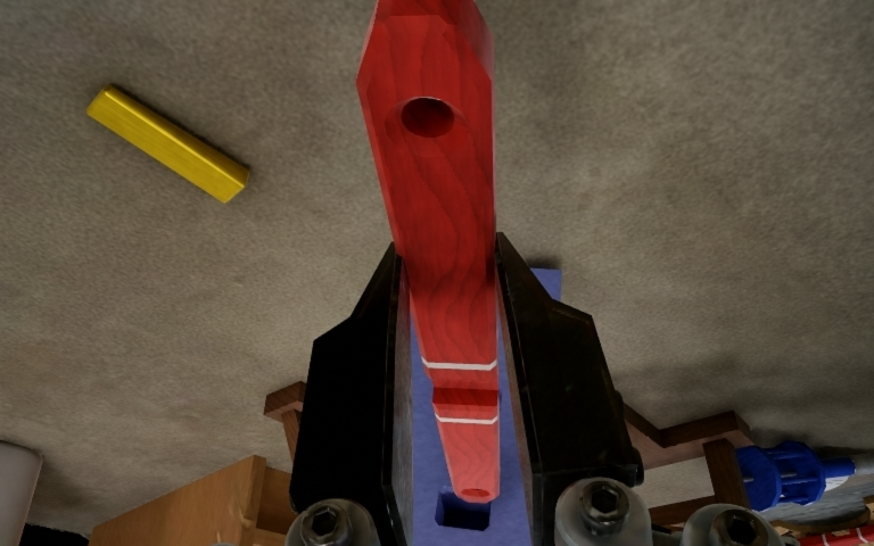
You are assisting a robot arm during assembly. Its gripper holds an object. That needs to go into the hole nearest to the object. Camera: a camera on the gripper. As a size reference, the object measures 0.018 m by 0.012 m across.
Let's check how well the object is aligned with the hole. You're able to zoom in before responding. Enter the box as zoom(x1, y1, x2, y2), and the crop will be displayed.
zoom(390, 376, 560, 546)
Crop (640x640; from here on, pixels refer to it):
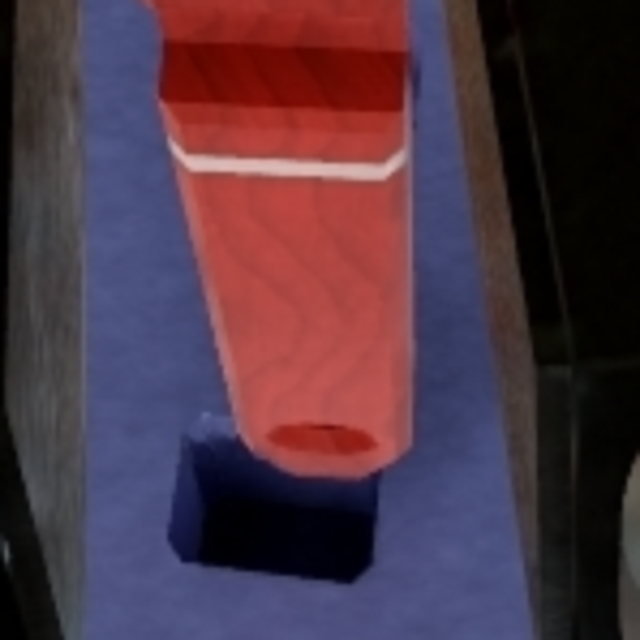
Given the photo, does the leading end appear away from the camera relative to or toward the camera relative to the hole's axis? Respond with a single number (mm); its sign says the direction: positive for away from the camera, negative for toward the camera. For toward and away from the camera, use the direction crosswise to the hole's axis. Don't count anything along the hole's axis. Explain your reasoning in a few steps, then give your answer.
Leading end at (330, 423), hole at (275, 497)
Gap along the axis ≈ 3.3 mm
Pushed straight in, it lands at (331, 433)
Its miss has a component of 53.8 px away from the camera
Scale that way ≈ 9.23 px/mm
Offset = 53.8 / 9.23 = 5.8 mm
Answer: 5.8
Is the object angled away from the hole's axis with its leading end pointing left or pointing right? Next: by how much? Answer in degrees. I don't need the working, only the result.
0°
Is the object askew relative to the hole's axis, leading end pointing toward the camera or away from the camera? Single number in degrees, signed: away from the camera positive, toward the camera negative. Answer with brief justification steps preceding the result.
Leading end at (330, 423)
50 mm back along its center line: (312, 279)
If it were straight, that would be at (307, 243)
The difference has a component of 35.7 px toward the camera
At about 10.37 px/mm, that's 35.7 / 10.37 = 3.4 mm
Its back end leans asin(3.4 / 50) = 4° that way, so its leading end points away from the camera
Answer: 4
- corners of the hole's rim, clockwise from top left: (185, 411), (384, 435), (369, 586), (164, 560)
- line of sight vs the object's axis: 15°
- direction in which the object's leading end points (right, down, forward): [0.08, 0.54, 0.84]
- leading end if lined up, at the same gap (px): (273, 487)
